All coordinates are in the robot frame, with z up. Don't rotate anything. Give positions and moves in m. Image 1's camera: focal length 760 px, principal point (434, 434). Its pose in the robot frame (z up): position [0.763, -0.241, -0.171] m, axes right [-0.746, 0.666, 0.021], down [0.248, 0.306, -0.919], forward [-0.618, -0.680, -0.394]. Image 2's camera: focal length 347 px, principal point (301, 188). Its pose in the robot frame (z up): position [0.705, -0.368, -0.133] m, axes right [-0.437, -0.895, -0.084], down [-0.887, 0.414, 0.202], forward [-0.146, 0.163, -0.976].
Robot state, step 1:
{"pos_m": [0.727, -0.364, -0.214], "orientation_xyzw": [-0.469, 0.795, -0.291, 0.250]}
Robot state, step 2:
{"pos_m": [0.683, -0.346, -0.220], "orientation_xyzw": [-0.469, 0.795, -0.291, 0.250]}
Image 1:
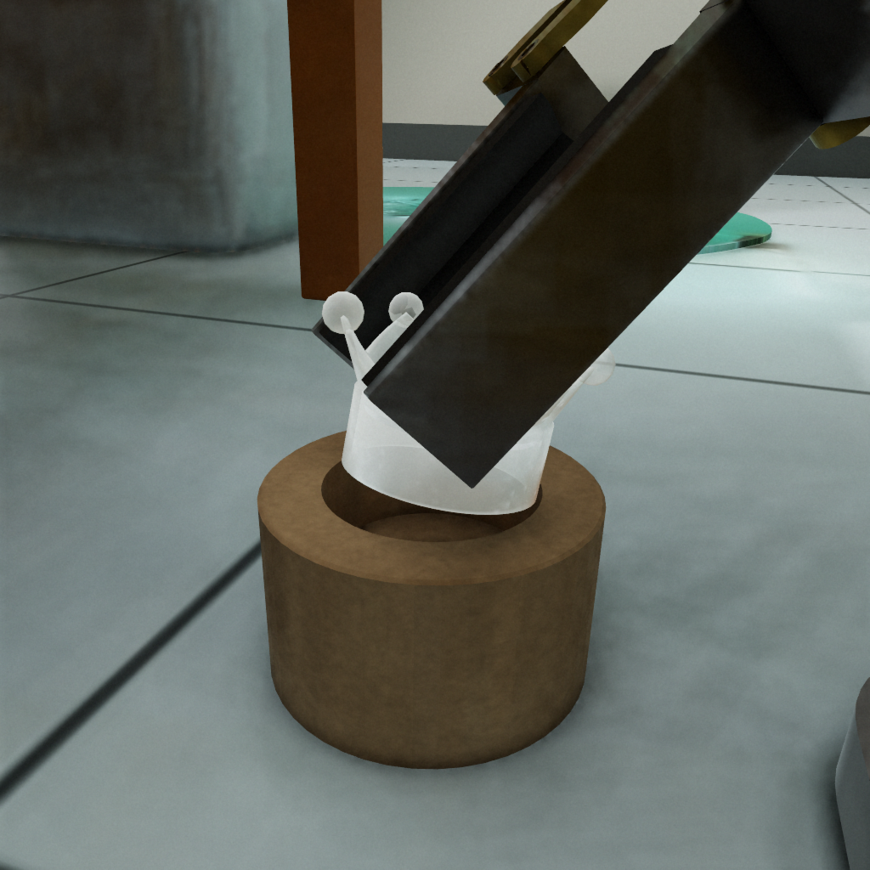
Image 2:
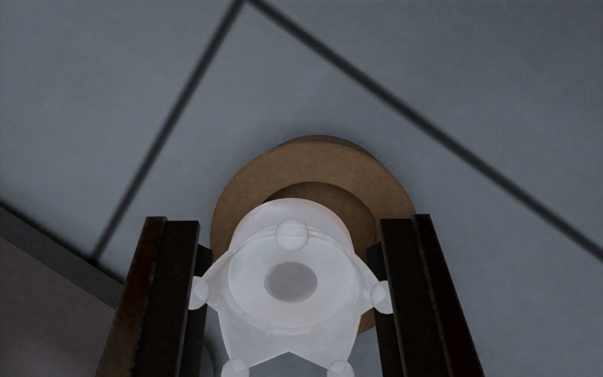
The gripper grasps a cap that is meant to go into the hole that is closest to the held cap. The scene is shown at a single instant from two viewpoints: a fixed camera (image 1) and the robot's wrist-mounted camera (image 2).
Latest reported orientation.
[-0.469, 0.795, -0.291, 0.250]
